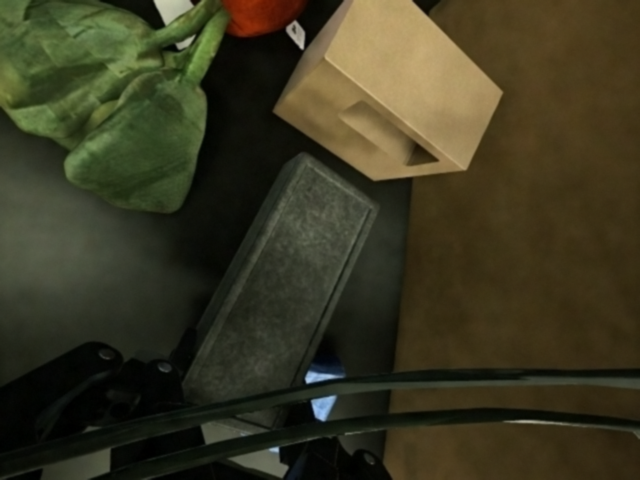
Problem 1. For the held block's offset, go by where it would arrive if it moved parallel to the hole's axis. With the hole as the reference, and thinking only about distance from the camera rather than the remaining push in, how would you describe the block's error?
Further from the camera than the target

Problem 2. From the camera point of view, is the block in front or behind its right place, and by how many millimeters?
Behind, 4 mm

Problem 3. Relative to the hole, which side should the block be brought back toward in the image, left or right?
Right

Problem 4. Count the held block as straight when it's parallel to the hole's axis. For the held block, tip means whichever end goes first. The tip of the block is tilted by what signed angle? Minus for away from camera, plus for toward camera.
-8.4°
